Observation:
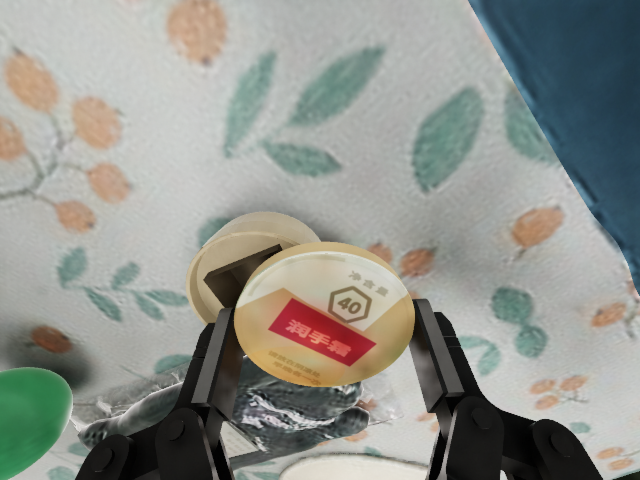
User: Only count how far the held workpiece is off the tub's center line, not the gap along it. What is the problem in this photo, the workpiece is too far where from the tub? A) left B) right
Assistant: B
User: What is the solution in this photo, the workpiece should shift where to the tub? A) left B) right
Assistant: A
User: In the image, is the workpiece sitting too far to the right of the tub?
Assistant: Yes
